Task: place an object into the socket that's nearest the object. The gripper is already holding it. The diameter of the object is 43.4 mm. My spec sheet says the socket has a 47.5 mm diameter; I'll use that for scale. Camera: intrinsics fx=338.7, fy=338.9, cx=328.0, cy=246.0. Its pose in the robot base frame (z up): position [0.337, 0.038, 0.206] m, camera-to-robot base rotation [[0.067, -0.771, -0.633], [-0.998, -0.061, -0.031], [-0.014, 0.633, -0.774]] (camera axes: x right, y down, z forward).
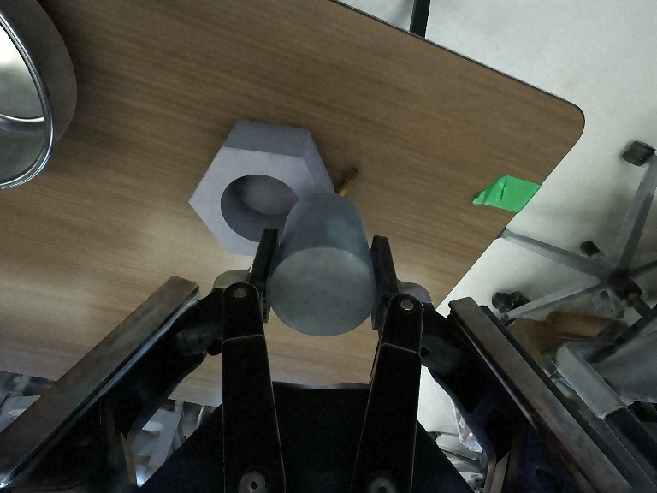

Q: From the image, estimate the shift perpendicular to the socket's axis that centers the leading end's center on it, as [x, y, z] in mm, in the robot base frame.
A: [0.5, 37.1, 0.0]
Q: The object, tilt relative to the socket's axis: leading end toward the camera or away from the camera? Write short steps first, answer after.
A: Leading end at (324, 229)
50 mm back along its center line: (323, 278)
If it were straight, that would be at (322, 296)
The difference has a component of 15.8 px toward the camera
At about 1.62 px/mm, that's 15.8 / 1.62 = 9.8 mm
Its back end leans asin(9.8 / 50) = 11° that way, so its leading end points away from the camera
So: away
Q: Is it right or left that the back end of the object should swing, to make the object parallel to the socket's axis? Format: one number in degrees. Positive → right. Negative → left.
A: 2
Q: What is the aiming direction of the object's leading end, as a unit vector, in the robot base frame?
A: [-0.20, 0.00, -0.98]
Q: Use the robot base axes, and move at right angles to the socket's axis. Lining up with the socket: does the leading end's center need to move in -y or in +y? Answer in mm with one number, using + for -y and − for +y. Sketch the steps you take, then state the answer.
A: Move right ≈ -36.8 mm, along [-0.13, -0.99, 0.00]
Move away from the camera ≈ 4.5 mm, along [-0.99, 0.13, 0.00]
y: -36.8 × -0.99 + 4.5 × 0.13 = 37.0 mm
So: -37.0
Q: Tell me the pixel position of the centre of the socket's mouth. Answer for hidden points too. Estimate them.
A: (261, 211)
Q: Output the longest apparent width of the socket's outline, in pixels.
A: 84 px
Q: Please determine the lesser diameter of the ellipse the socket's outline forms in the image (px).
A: 67 px
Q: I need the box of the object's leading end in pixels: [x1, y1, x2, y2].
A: [286, 191, 363, 262]
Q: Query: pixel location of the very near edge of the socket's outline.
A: (265, 175)
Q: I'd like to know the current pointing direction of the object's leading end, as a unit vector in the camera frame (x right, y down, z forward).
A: [0.00, -0.47, 0.88]
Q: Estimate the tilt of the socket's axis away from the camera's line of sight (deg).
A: 35°
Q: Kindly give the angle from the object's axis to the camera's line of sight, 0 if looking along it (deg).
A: 25°
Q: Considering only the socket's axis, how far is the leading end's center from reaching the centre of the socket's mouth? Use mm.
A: 12.8 mm
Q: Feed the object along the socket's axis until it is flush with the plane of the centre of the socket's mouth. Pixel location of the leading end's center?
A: (325, 216)
